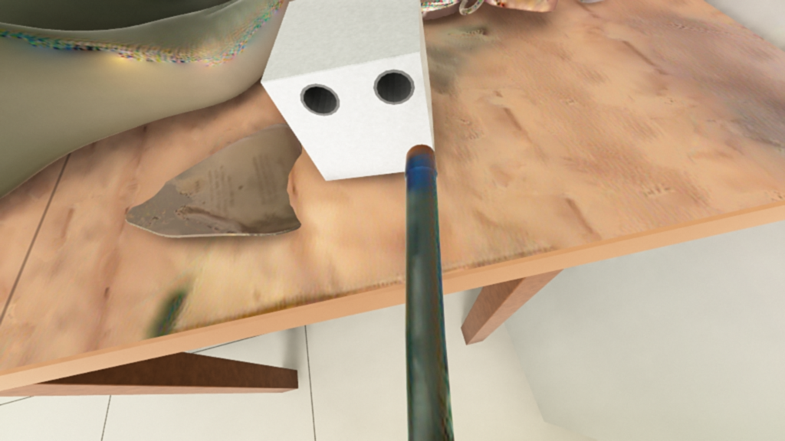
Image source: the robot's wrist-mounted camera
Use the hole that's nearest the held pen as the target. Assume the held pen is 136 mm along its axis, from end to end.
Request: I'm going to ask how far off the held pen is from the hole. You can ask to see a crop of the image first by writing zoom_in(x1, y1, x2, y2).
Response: zoom_in(270, 10, 550, 290)
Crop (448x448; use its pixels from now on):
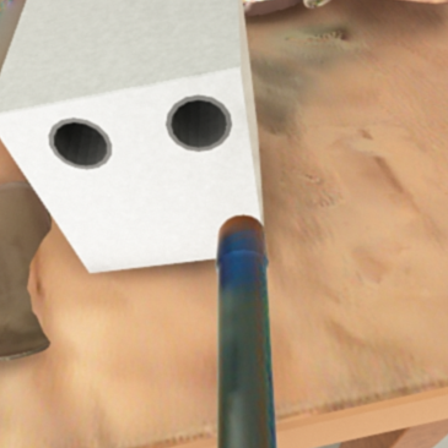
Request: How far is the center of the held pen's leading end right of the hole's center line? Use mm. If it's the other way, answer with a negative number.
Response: +8.1
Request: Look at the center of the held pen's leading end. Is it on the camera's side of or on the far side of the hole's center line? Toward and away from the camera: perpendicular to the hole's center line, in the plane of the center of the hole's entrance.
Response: Camera's side
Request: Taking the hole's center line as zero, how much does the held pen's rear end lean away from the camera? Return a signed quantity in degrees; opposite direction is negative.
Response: 0
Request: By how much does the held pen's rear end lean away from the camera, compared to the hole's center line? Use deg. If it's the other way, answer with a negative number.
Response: 0
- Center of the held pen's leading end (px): (241, 226)
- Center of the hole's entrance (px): (198, 124)
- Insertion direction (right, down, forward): [0.02, -0.87, 0.49]
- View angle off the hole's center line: 37 degrees
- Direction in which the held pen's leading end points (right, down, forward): [0.02, -0.87, 0.49]
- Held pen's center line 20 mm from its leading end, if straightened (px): (244, 324)
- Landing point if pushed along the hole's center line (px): (237, 111)
